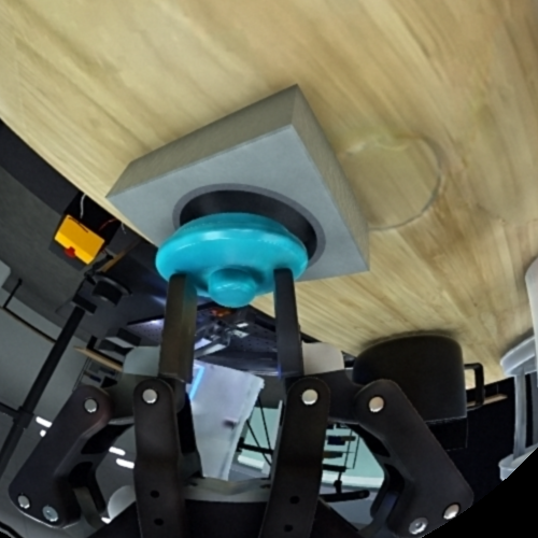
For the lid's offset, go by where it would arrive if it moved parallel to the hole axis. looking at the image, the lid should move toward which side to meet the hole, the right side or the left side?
the right side

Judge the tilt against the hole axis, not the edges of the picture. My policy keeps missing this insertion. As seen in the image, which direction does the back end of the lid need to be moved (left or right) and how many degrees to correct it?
Left, 16 degrees

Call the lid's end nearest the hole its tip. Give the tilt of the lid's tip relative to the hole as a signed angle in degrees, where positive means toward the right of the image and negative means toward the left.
-16°

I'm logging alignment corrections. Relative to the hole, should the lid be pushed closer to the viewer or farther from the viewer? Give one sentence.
It should be pushed farther from the viewer.
